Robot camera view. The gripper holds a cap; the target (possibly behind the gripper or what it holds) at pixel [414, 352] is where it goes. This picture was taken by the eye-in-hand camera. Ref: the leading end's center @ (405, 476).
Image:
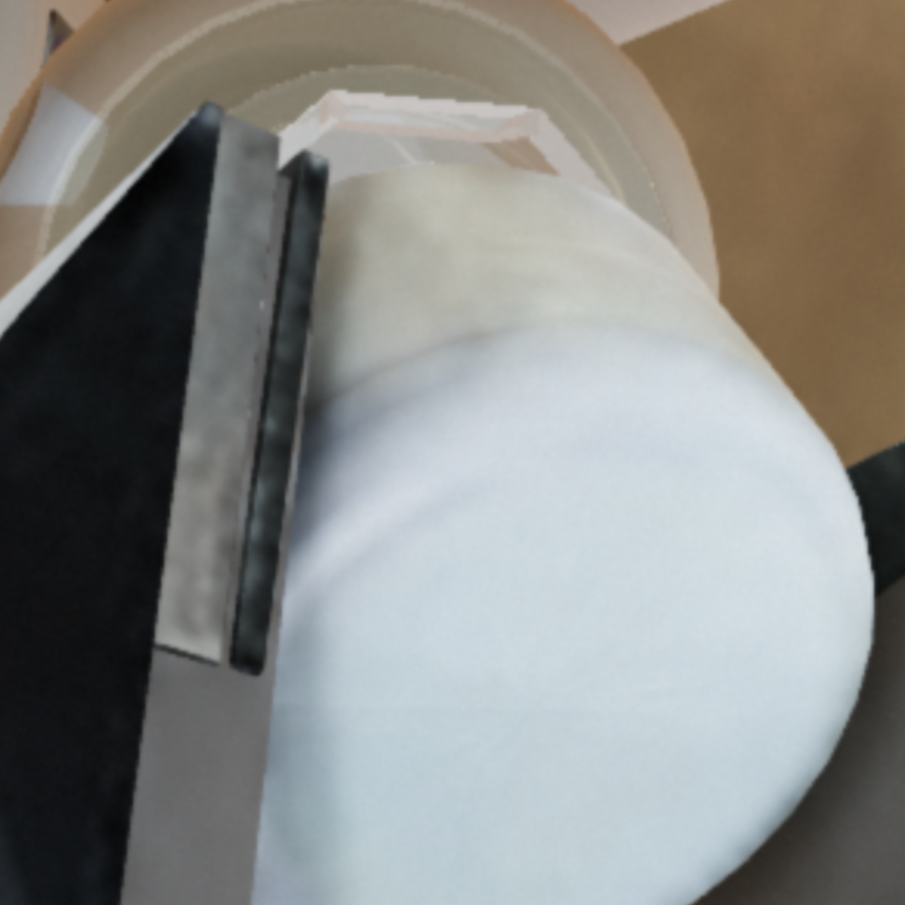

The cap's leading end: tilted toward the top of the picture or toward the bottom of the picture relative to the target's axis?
Up
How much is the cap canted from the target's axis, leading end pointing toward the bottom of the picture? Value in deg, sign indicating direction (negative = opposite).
-24.9
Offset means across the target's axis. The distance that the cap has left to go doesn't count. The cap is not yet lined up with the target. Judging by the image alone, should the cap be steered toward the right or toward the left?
Toward the right
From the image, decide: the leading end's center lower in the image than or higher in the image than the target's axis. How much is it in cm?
0.52 cm lower
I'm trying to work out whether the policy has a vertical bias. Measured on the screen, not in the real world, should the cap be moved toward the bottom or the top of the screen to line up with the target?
Top
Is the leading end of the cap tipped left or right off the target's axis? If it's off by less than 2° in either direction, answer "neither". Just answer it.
Left
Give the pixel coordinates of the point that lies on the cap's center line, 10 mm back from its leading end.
(470, 596)
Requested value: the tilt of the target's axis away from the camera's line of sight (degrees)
5.5
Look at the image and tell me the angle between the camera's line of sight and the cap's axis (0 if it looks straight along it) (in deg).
35.7
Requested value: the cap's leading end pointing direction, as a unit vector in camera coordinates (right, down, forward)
[-0.27, -0.47, 0.84]
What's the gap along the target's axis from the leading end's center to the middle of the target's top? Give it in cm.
Can't tell exactly when looking along the axis: probably 0.00 to 1.30 cm. A look from the side would help.
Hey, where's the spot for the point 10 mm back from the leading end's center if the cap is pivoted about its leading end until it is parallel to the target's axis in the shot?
(422, 502)
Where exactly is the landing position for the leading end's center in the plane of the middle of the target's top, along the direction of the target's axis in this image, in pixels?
(393, 458)
